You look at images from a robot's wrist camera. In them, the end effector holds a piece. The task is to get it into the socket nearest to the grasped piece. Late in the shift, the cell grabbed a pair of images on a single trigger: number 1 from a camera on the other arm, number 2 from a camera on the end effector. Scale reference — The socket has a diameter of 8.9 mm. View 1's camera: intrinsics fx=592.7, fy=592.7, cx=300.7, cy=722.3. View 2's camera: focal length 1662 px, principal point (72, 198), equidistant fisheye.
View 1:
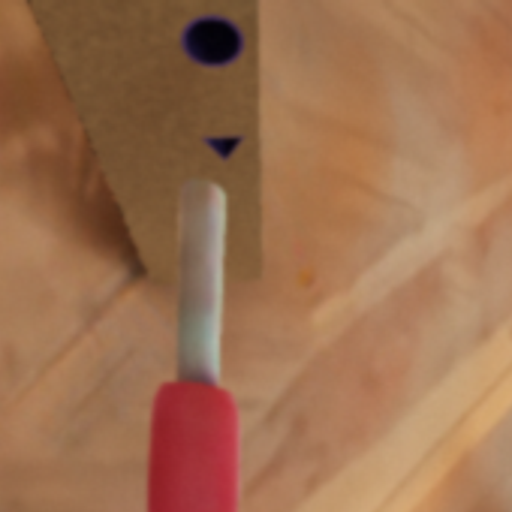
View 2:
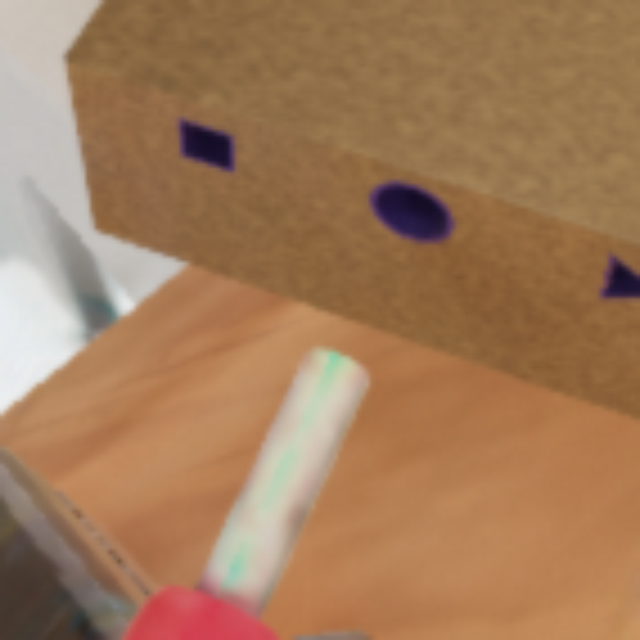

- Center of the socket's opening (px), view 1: (212, 42)
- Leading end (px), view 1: (202, 191)
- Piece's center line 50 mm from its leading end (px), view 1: (193, 499)
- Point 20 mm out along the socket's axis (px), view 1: (224, 190)
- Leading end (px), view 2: (338, 366)
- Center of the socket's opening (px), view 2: (411, 212)
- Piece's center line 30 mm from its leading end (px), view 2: (223, 606)
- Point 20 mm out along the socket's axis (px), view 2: (346, 347)
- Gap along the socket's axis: 20.4 mm
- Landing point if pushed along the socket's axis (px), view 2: (404, 229)
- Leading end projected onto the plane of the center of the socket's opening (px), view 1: (189, 39)
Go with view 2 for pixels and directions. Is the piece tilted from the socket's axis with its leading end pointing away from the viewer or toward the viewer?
Toward
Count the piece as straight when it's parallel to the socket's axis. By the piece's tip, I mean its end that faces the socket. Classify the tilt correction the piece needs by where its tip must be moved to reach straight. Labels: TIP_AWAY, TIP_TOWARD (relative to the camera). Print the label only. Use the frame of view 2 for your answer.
TIP_AWAY
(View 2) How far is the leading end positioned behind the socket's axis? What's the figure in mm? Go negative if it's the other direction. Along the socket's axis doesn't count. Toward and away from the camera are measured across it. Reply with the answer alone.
3.8
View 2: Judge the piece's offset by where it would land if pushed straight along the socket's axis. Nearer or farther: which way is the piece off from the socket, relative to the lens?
Farther
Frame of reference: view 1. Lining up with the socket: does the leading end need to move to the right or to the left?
Right
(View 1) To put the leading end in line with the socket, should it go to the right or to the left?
Right
